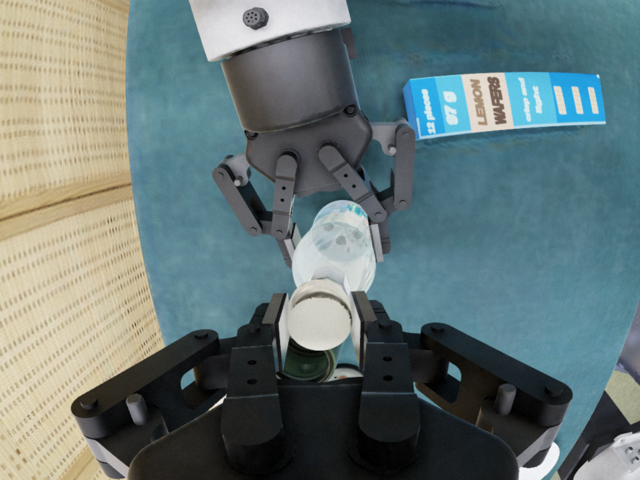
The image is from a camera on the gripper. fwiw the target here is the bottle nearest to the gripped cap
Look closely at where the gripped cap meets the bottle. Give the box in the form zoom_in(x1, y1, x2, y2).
zoom_in(260, 220, 370, 330)
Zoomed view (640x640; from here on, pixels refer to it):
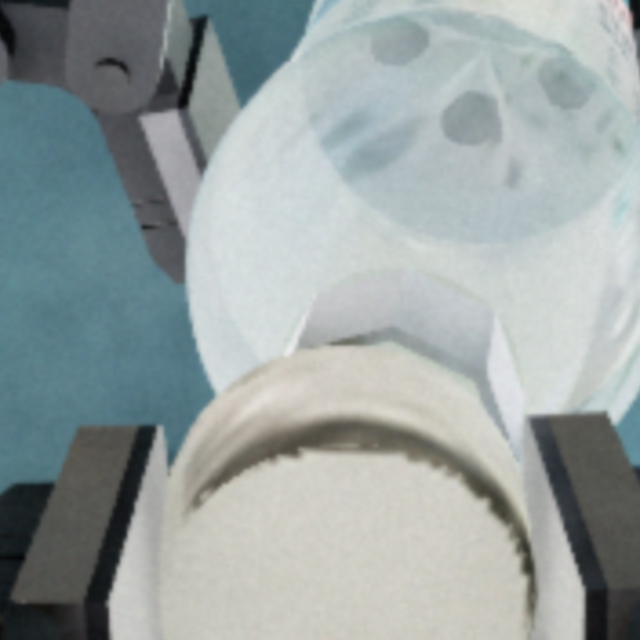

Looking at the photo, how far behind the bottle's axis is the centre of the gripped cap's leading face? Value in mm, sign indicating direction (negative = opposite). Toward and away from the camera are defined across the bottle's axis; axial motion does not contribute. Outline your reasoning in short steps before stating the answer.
Leading end at [344, 501], bottle at [383, 449]
Gap along the axis ≈ 15.8 mm
Pushed straight on, it lands at [366, 423]
Its miss has a component of 21.3 px toward the viewer
Scale that way ≈ 9.35 px/mm
Offset = 21.3 / 9.35 = 2.3 mm
Answer: -2.3

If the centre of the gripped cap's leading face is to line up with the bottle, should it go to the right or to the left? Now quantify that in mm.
Right, 2.2 mm

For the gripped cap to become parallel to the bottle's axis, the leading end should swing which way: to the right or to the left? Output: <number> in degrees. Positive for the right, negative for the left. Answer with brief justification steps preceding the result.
Leading end at [344, 501]
10 mm back along its center line: [346, 556]
If it were straight, that would be at [328, 557]
The difference has a component of 17.2 px to the right
At about 12.13 px/mm, that's 17.2 / 12.13 = 1.4 mm
Its rear end leans asin(1.4 / 10) = 8° that way, so its leading end points to the left
Answer: 8
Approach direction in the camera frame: [0.13, -0.28, 0.95]
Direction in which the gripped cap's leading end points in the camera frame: [-0.02, -0.27, 0.96]
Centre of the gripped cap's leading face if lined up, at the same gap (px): [362, 529]
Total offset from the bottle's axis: 3.2 mm
